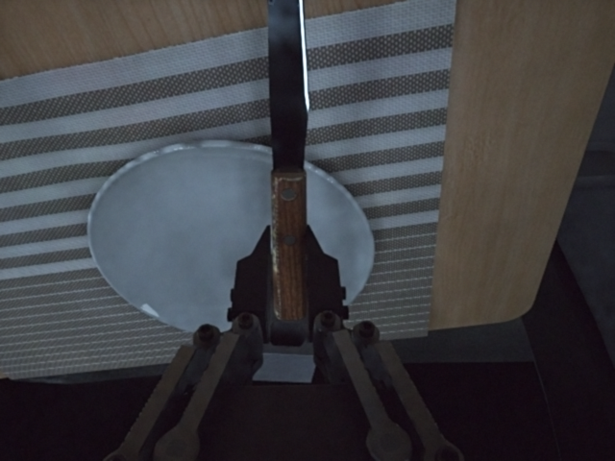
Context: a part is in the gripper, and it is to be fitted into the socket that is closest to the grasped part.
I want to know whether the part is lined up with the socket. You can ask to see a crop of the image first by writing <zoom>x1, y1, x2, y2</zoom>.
<zoom>200, 220, 350, 370</zoom>
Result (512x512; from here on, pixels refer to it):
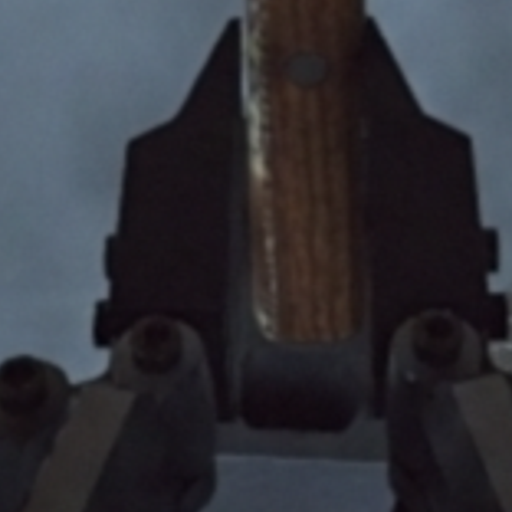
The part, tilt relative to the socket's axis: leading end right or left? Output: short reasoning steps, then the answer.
Leading end at [311, 319]
50 mm back along its center line: [308, 110]
If it were straight, that would be at [348, 120]
The difference has a component of 41.2 px left
At about 6.78 px/mm, that's 41.2 / 6.78 = 6.1 mm
Its rear end leans asin(6.1 / 50) = 7° that way, so its leading end points right
Answer: Right
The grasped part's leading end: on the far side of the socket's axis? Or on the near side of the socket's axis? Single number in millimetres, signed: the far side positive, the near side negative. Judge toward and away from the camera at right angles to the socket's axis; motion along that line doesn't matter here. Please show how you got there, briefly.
Leading end at [311, 319], socket at [296, 390]
Gap along the axis ≈ 27.2 mm
Pushed straight in, it lands at [295, 405]
Its miss has a component of 15.7 px to the near side
Scale that way ≈ 4.69 px/mm
Offset = 15.7 / 4.69 = 3.3 mm
Answer: -3.3
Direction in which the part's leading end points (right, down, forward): [-0.02, 0.75, 0.66]
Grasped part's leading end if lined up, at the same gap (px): [312, 303]
